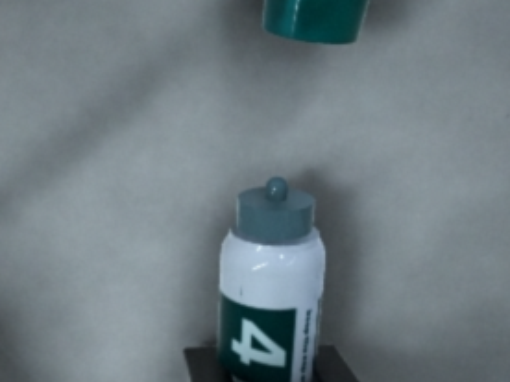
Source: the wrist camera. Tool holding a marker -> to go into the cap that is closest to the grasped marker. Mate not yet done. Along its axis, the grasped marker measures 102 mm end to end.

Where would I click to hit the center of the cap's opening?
(309, 34)
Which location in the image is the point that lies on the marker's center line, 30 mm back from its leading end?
(266, 339)
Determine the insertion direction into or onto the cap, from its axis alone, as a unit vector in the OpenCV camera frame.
[0.10, -0.90, -0.42]
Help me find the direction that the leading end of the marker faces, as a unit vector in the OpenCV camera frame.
[-0.01, -0.92, -0.39]
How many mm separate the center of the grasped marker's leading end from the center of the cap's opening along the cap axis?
23.0 mm
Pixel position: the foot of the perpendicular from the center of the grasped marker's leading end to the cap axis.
(282, 174)
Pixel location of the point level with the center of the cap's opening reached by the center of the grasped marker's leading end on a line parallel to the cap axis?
(303, 35)
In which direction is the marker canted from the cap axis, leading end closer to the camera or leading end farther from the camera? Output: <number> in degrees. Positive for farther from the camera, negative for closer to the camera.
1
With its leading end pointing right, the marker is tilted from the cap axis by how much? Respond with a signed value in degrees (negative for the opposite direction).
-7
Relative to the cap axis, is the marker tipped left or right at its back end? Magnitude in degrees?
Right, 7°
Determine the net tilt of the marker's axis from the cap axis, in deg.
7°
